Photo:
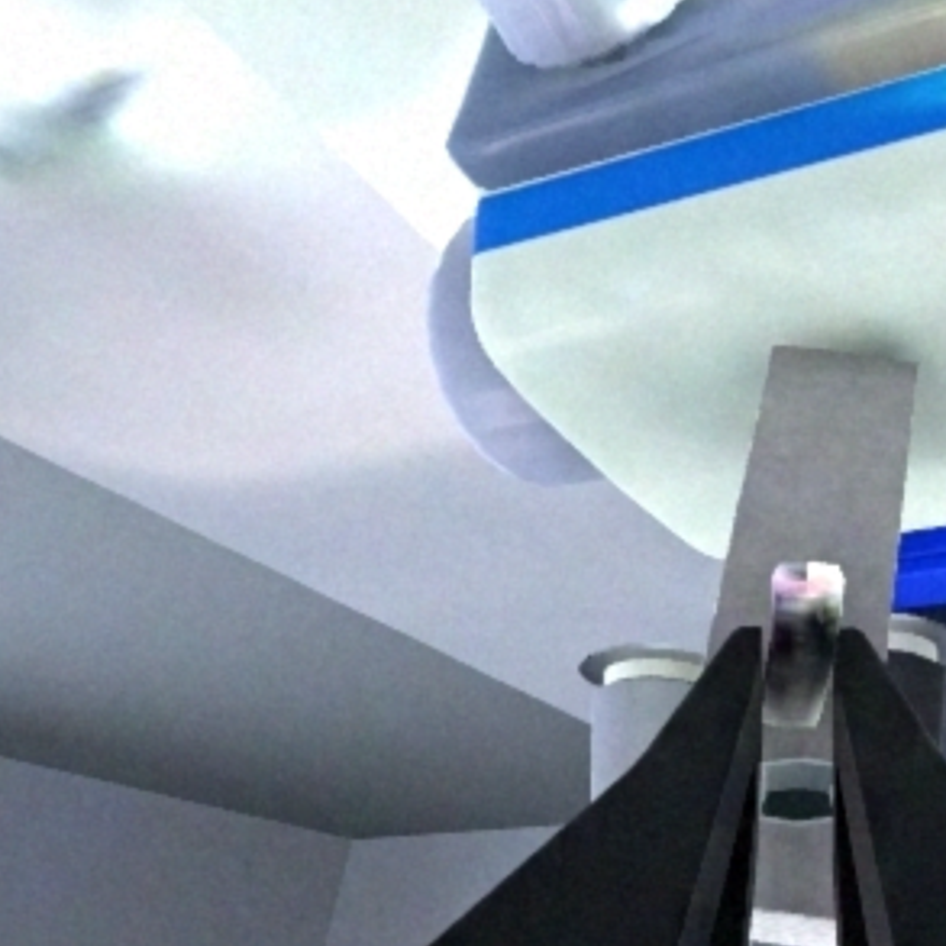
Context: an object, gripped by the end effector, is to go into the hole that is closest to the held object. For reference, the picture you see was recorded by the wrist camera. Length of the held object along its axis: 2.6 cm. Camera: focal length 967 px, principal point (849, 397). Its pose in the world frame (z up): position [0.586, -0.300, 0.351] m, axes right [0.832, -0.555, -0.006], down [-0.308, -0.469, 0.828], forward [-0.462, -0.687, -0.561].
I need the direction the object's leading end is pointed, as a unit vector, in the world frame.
[-0.63, -0.74, 0.25]

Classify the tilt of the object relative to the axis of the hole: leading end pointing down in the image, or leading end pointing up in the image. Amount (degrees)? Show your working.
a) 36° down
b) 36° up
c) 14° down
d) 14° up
Leading end at (790, 710)
20 mm back along its center line: (803, 613)
If it were straight, that would be at (793, 655)
The difference has a component of 44.3 px up in the image
At about 9.01 px/mm, that's 44.3 / 9.01 = 4.9 mm
Its back end leans asin(4.9 / 20) = 14° that way, so its leading end points down in the image
Final answer: c

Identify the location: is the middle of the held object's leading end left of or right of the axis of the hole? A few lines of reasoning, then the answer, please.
Leading end at (790, 710), hole at (799, 791)
Gap along the axis ≈ 15.6 mm
Pushed straight in, it lands at (788, 744)
Its miss has a component of 13.1 px left
Scale that way ≈ 7.46 px/mm
Offset = 13.1 / 7.46 = 1.8 mm
Final answer: left

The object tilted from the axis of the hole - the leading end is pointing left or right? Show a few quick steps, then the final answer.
Leading end at (790, 710)
20 mm back along its center line: (803, 613)
If it were straight, that would be at (793, 655)
The difference has a component of 8.5 px right
At about 9.34 px/mm, that's 8.5 / 9.34 = 0.9 mm
Its back end leans asin(0.9 / 20) = 3° that way, so its leading end points left
Final answer: left

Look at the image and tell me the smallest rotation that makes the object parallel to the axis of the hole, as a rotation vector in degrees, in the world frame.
[11, -9, 3]

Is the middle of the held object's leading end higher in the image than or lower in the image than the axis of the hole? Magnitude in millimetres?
higher, 6.0 mm

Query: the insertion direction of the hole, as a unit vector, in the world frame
[-0.61, -0.79, 0.00]
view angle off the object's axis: 31°
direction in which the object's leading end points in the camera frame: [-0.11, 0.74, 0.66]
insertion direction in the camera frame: [-0.07, 0.56, 0.83]
